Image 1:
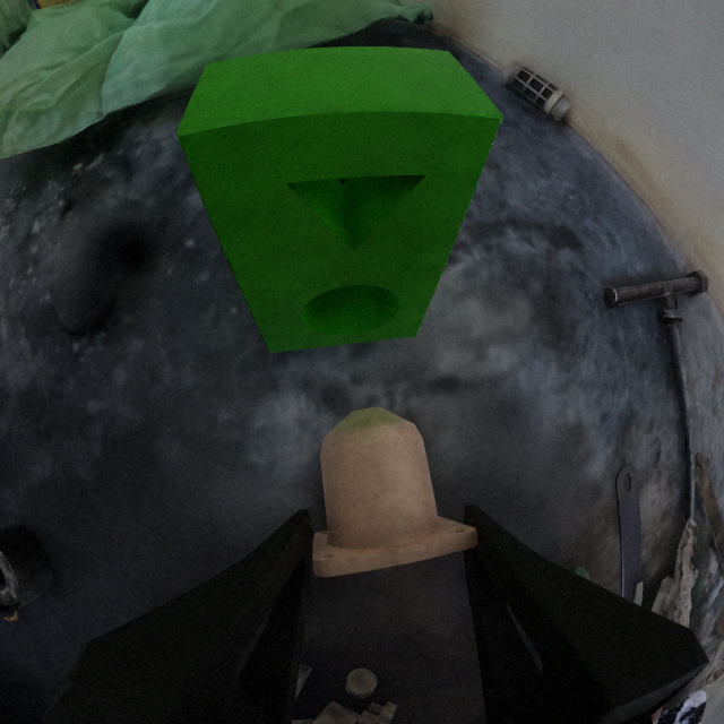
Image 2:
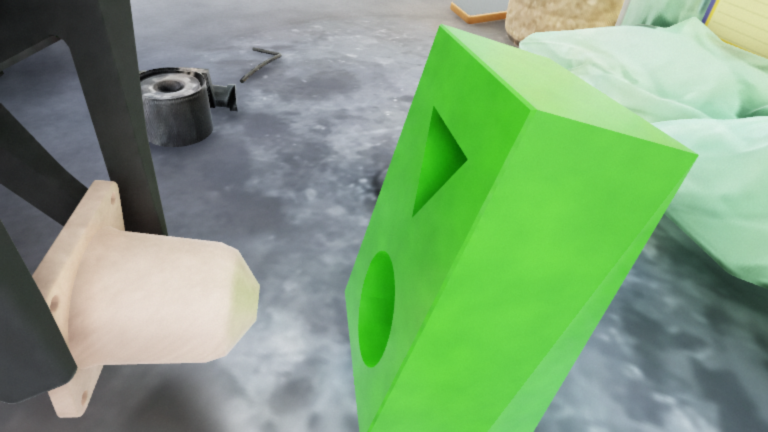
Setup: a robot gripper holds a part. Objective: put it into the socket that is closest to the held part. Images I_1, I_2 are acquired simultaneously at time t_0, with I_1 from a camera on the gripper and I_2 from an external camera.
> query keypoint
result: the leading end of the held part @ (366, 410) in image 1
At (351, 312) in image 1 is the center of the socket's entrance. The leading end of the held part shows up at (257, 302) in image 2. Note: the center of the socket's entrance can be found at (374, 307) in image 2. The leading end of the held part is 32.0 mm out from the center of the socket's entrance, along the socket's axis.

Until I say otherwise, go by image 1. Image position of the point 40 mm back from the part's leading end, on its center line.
(385, 541)
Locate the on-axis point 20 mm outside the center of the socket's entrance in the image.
(359, 370)
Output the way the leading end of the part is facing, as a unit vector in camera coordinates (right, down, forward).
[-0.14, -0.95, 0.27]
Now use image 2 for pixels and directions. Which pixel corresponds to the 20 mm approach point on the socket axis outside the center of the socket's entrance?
(304, 299)
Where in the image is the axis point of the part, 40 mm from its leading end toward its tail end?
(88, 294)
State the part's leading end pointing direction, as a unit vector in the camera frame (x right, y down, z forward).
[0.96, 0.10, 0.25]
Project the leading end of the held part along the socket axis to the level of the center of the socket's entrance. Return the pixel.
(372, 315)
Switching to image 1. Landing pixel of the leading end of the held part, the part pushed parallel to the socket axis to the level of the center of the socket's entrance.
(352, 316)
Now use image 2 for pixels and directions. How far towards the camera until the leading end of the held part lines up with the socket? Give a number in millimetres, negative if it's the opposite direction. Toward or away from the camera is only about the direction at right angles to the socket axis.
1.7
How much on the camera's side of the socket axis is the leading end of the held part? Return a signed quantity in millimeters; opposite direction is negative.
-1.7
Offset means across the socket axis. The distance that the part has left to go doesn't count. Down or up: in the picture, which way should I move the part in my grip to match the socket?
up
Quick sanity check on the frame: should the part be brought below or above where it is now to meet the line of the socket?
Above
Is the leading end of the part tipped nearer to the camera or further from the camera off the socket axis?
Nearer
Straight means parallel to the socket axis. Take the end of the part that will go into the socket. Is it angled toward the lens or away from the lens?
Toward the lens
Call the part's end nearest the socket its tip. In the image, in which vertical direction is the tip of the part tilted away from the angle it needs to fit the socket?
Up
